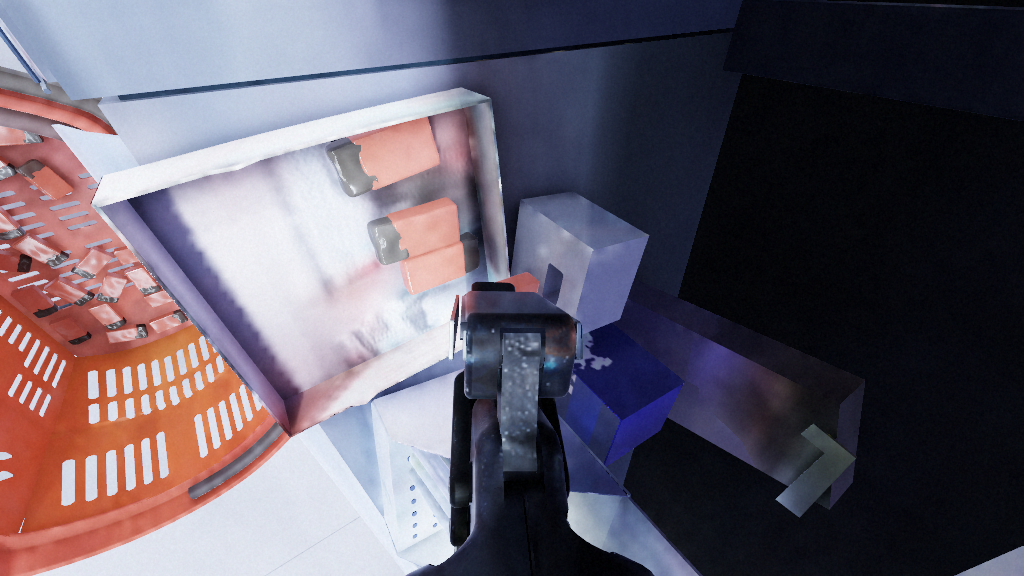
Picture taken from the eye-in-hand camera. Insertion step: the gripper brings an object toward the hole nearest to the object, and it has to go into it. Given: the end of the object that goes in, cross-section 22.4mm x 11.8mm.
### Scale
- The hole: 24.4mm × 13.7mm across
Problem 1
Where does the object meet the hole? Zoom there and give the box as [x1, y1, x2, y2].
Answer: [490, 240, 590, 340]
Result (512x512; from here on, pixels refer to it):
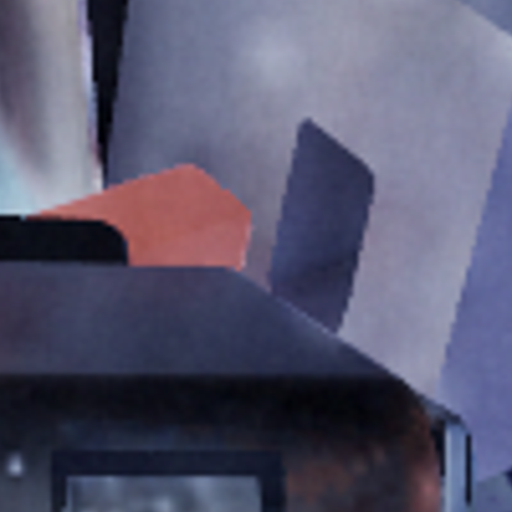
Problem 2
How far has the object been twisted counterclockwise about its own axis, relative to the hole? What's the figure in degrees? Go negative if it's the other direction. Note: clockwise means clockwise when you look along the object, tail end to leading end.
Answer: 0
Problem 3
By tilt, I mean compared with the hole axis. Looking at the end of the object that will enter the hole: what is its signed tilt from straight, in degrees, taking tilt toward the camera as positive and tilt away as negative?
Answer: -3°
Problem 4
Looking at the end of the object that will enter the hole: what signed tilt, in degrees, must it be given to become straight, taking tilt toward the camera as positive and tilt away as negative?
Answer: 3°
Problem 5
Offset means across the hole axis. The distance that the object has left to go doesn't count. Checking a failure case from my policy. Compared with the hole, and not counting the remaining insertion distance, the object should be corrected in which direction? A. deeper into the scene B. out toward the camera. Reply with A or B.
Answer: B
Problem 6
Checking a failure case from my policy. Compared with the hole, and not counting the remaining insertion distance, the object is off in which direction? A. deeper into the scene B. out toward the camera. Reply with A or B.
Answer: A
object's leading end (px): x=212, y=265
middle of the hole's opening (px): x=319, y=233
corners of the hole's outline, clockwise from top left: x=299, y=110, x=378, y=174, x=337, y=353, x=265, y=287
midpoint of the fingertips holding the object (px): x=4, y=344
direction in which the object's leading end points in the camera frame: [0.79, -0.27, 0.54]
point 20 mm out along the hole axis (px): x=173, y=278
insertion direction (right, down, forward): [0.83, -0.24, 0.50]
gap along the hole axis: 12 mm
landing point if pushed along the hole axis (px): x=300, y=238
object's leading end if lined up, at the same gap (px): x=230, y=260
